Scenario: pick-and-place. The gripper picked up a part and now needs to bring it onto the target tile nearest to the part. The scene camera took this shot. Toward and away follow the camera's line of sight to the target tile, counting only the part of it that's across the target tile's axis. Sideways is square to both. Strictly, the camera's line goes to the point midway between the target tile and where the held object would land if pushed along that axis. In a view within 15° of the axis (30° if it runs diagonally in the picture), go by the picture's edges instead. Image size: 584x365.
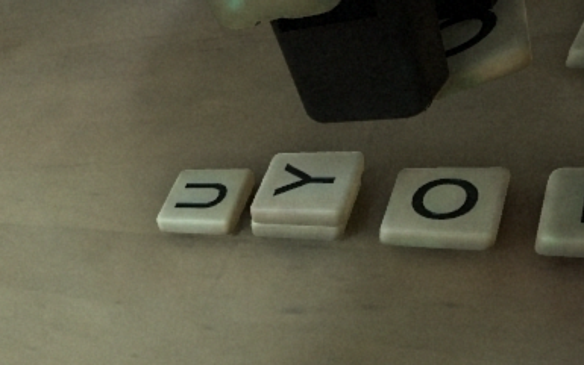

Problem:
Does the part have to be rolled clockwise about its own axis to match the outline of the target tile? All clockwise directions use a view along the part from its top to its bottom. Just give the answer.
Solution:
yes

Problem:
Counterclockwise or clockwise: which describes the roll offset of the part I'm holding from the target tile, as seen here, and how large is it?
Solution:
Counterclockwise, 10°.

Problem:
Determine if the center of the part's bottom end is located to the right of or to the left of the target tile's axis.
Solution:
left

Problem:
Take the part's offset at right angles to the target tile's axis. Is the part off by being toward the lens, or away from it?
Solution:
Away from the lens, 6.5 mm.

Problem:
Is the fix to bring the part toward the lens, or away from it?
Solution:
Toward the lens, 6.5 mm.

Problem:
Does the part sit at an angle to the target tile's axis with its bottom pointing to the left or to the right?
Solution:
right

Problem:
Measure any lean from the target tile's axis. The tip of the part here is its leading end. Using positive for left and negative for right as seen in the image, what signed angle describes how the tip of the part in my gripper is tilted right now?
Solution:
-16°

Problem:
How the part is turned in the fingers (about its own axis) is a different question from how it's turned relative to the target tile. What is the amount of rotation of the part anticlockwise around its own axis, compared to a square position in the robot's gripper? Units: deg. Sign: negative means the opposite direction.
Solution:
25

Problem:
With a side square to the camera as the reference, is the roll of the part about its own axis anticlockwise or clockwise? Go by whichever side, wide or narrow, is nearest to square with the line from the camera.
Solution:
clockwise

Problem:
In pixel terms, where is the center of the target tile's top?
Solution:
(444, 197)

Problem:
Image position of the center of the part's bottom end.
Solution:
(457, 59)

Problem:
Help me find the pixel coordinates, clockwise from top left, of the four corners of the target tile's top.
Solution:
(399, 165), (513, 164), (497, 235), (378, 230)

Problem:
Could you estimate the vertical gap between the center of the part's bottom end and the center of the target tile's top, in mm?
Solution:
25.2 mm

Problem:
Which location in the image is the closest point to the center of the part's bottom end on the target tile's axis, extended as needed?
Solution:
(461, 81)

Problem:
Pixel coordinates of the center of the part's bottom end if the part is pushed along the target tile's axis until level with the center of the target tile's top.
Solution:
(441, 175)
